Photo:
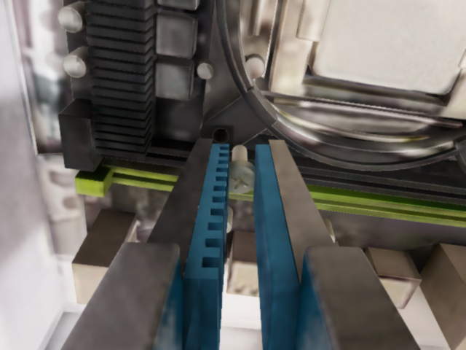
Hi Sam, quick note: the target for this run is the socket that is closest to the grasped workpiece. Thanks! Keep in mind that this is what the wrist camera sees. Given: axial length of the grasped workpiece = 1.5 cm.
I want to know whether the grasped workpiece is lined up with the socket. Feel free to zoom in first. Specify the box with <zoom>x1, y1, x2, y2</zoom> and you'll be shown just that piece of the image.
<zoom>180, 110, 280, 210</zoom>
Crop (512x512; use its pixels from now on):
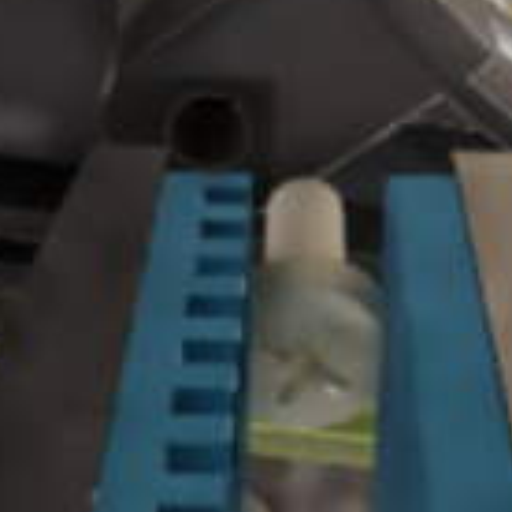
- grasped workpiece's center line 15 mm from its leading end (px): (305, 362)
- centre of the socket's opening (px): (209, 131)

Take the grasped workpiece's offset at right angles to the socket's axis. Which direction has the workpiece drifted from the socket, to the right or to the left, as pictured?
It has drifted to the right.

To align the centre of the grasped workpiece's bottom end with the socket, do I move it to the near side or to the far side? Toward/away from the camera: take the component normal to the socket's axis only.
near side

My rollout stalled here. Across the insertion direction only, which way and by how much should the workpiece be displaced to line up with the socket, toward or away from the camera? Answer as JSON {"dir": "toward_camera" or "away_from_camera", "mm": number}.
{"dir": "toward_camera", "mm": 2}
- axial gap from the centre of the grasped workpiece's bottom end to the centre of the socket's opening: 5 mm

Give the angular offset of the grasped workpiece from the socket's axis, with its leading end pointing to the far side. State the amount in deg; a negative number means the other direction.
+1
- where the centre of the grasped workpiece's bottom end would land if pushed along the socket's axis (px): (306, 167)

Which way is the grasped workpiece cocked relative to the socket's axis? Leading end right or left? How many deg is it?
left, 1 degree
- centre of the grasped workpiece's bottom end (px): (304, 208)
